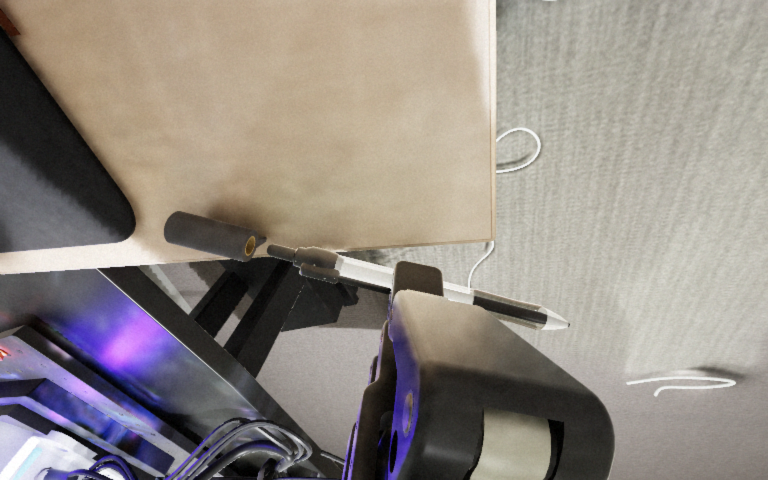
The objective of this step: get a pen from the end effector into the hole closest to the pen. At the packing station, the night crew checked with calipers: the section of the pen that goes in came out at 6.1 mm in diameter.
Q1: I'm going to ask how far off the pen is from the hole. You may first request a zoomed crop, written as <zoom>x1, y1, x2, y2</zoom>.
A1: <zoom>200, 170, 330, 300</zoom>
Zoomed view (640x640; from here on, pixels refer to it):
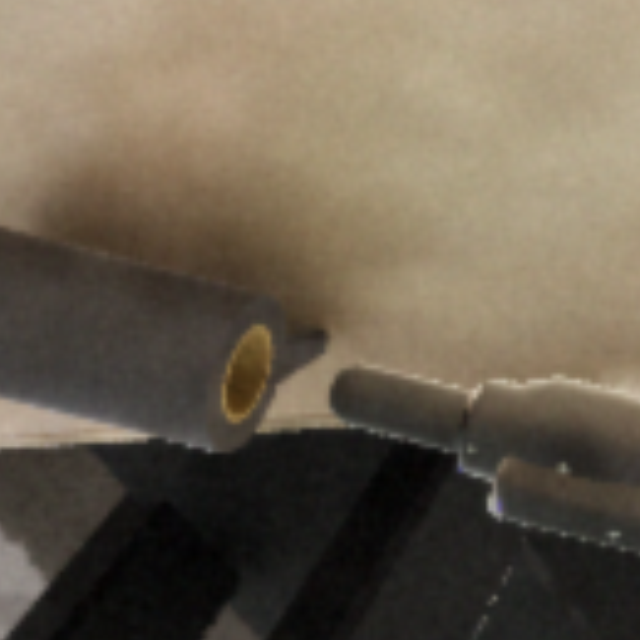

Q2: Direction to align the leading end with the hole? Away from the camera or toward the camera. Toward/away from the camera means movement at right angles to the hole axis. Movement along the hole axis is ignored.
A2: Toward

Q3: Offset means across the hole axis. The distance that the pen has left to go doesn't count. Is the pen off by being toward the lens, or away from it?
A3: Away from the lens, 2.6 mm.

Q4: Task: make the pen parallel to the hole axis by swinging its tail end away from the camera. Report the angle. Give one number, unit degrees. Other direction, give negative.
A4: -0.4

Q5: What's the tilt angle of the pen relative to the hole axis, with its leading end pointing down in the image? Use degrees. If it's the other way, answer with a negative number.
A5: 0.0
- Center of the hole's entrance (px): (248, 373)
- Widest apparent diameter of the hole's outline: 88 px
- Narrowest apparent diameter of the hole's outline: 36 px
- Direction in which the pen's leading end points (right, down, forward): [-0.97, -0.24, 0.01]

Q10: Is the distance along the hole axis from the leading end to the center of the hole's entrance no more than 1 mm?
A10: No
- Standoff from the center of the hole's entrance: 7.5 mm
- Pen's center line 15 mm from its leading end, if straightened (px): (489, 427)
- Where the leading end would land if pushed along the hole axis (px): (260, 370)
